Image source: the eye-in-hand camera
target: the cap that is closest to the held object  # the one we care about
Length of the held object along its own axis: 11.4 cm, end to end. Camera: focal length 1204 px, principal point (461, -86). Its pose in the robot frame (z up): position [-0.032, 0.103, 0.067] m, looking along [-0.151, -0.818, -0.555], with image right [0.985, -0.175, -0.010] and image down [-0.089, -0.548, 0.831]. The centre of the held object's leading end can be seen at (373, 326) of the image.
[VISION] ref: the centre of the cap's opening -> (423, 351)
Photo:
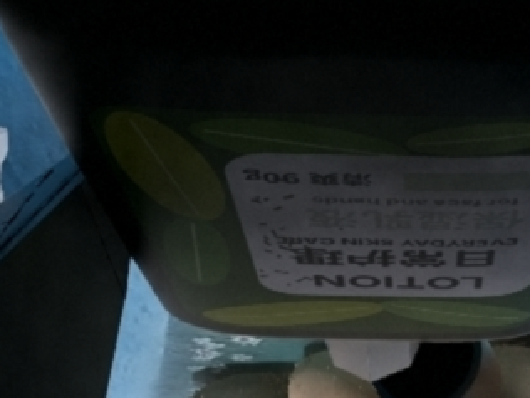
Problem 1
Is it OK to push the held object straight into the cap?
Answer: Not yet. Tilt the held object's rear end 11.8° to the left, pivoting on its leading end. Move the held object 2 mm to the right and 3 mm toward the top of the picture. Then push it straight in.
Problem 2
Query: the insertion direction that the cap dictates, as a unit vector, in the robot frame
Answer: [0.00, -1.00, 0.00]
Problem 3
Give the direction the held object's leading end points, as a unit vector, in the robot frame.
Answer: [-0.21, -0.98, 0.03]
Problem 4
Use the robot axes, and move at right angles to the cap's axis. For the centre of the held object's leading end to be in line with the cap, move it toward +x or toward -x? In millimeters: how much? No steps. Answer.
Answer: 2 mm +x
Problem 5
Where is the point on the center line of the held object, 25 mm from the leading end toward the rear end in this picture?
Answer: (368, 273)
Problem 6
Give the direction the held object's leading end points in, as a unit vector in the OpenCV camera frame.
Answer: [-0.03, 0.58, 0.81]
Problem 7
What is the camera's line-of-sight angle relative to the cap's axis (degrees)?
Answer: 18.2
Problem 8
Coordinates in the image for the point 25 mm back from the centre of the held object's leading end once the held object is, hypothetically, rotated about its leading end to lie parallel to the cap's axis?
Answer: (332, 279)
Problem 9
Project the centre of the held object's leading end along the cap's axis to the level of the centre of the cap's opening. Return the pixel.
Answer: (409, 368)
